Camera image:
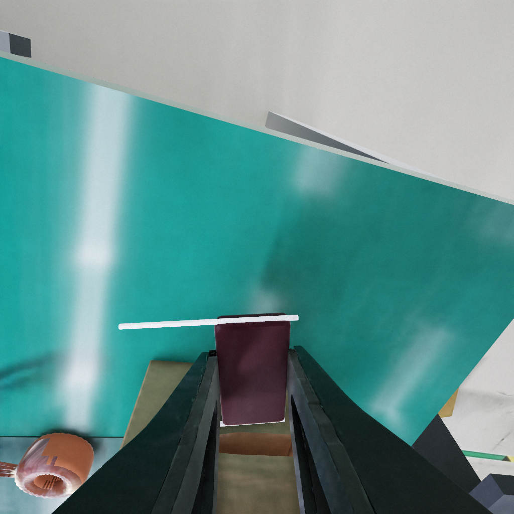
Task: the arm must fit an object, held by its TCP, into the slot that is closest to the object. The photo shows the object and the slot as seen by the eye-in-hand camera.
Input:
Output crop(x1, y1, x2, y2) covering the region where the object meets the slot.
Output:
crop(90, 224, 380, 514)
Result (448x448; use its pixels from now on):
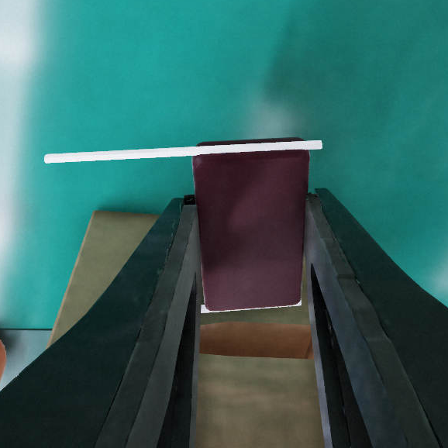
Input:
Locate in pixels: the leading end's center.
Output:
[201, 309]
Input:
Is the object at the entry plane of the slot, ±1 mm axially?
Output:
no
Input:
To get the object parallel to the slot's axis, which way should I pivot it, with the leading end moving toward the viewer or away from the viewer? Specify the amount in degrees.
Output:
away, 2°
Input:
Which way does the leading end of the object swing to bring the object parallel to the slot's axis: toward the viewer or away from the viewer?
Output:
away
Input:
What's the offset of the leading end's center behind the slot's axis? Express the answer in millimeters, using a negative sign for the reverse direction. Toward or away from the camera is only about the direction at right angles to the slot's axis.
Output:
-2
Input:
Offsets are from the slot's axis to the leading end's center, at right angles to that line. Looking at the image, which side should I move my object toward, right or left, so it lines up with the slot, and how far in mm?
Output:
Right, 6 mm
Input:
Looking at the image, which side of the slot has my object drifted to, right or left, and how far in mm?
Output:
Left, 6 mm
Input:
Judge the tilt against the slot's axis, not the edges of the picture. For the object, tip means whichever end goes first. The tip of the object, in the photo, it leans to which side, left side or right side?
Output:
right
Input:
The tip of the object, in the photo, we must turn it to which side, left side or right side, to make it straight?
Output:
left
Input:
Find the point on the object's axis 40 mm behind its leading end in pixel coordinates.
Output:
[188, 162]
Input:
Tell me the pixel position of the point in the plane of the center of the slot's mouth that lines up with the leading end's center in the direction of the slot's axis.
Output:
[196, 341]
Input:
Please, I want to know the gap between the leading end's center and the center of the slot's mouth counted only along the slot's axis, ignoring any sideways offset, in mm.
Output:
12 mm
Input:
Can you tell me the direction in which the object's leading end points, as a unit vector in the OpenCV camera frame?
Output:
[0.01, 0.91, 0.41]
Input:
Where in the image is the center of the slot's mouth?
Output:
[223, 337]
